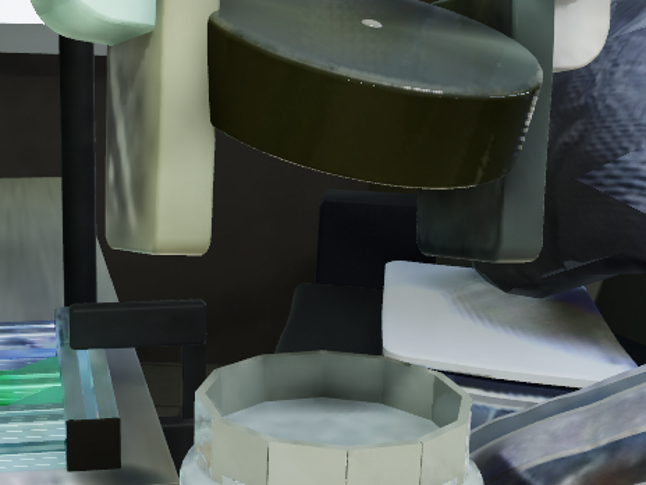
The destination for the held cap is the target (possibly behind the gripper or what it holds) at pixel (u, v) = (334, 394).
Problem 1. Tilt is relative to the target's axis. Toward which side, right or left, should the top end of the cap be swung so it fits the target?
left

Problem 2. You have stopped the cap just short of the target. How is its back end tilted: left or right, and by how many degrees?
Right, 11°

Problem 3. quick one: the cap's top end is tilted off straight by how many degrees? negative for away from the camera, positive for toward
+11°

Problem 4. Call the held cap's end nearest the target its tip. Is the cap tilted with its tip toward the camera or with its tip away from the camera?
It's tilted 11° with its tip away from the camera.
